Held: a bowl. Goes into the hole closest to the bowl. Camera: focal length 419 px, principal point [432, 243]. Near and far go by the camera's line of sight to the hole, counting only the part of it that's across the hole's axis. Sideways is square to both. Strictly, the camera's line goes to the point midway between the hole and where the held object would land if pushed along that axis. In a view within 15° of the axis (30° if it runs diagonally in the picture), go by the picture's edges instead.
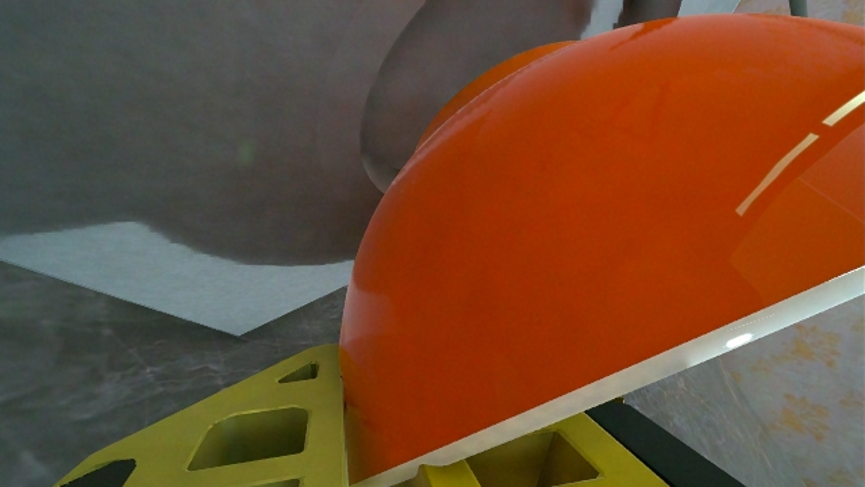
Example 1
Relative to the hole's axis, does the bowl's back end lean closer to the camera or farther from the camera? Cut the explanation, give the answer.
closer
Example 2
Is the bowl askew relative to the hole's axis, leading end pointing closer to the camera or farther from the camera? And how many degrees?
farther, 2 degrees
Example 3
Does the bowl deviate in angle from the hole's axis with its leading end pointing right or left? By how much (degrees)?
right, 3 degrees
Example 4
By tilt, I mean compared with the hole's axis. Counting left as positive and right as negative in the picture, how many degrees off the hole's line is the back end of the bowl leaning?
3°
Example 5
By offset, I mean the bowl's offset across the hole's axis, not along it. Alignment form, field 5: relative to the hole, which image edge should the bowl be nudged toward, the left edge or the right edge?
Right edge
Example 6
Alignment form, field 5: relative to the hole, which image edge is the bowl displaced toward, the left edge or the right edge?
Left edge
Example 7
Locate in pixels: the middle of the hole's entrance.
[521, 102]
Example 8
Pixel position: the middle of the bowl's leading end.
[513, 138]
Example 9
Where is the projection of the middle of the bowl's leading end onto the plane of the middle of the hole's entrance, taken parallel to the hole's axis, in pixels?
[497, 114]
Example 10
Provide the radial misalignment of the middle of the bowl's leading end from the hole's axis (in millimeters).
7 mm
